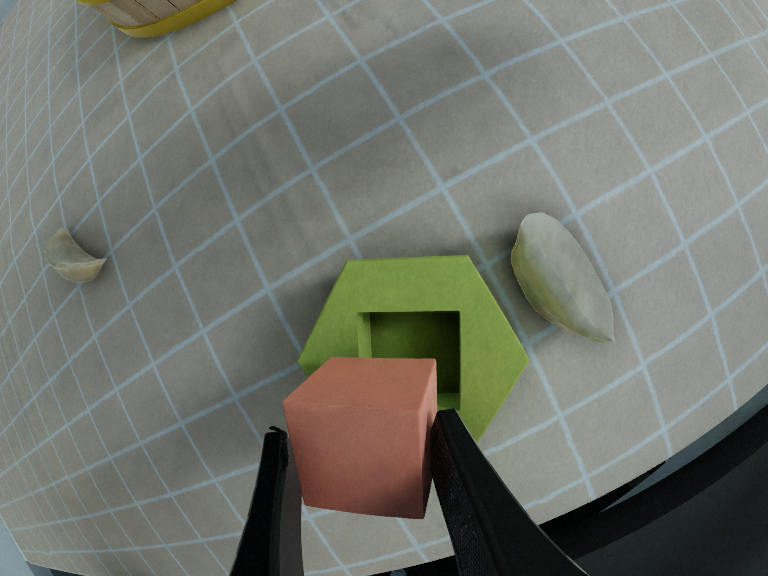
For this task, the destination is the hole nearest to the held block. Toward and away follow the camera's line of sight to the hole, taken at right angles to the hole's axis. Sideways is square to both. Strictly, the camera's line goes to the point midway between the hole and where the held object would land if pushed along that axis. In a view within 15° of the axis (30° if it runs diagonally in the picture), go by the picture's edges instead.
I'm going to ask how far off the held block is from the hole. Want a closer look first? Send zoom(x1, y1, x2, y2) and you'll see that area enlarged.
zoom(240, 260, 510, 530)
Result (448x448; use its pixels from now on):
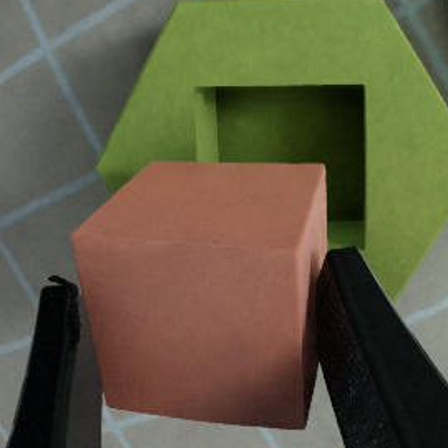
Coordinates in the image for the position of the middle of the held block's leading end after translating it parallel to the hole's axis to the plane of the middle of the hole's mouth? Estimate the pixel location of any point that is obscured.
x=248, y=228
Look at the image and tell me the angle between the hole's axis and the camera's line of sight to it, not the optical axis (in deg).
15°
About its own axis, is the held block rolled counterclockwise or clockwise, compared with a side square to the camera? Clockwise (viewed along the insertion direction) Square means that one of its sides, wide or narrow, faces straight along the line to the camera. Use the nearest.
Counterclockwise
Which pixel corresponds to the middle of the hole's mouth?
x=280, y=170
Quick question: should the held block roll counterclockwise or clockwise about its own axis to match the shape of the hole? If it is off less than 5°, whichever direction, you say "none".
none
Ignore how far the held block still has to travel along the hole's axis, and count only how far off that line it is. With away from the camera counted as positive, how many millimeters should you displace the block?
-15 mm
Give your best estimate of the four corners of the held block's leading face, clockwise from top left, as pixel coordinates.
x=150, y=159, x=325, y=161, x=329, y=318, x=169, y=307
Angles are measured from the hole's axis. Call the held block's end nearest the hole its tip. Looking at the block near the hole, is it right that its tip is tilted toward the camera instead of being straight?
Yes
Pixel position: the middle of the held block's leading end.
x=241, y=242
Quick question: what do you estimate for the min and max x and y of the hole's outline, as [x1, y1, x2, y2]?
[193, 83, 366, 251]
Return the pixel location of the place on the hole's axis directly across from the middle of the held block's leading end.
x=275, y=181
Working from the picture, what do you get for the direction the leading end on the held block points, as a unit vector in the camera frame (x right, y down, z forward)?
[0.23, -0.16, 0.96]
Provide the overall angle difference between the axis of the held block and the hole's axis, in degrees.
8°
